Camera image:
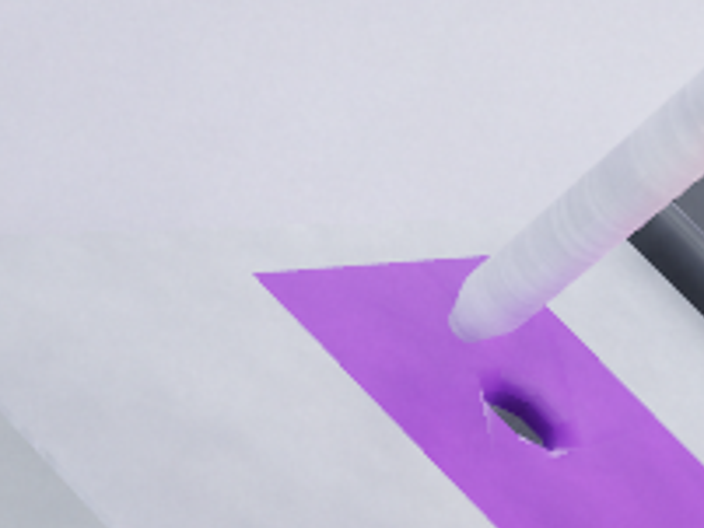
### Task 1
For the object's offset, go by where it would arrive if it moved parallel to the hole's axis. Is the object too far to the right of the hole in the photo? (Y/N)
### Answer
N

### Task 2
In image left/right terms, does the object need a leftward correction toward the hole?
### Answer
No

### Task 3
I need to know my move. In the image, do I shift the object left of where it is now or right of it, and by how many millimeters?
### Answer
Right of it, 7.7 mm

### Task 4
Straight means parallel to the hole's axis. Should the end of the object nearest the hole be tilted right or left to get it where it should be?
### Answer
right

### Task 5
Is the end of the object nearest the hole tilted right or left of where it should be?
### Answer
left

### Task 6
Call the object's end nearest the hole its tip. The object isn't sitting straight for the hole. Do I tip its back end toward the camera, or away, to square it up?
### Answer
Away

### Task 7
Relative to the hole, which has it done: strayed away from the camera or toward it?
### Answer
toward

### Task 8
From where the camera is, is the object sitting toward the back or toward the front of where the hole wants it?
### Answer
front

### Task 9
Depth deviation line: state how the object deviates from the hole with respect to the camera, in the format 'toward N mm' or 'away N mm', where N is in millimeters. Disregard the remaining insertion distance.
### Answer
toward 7.8 mm
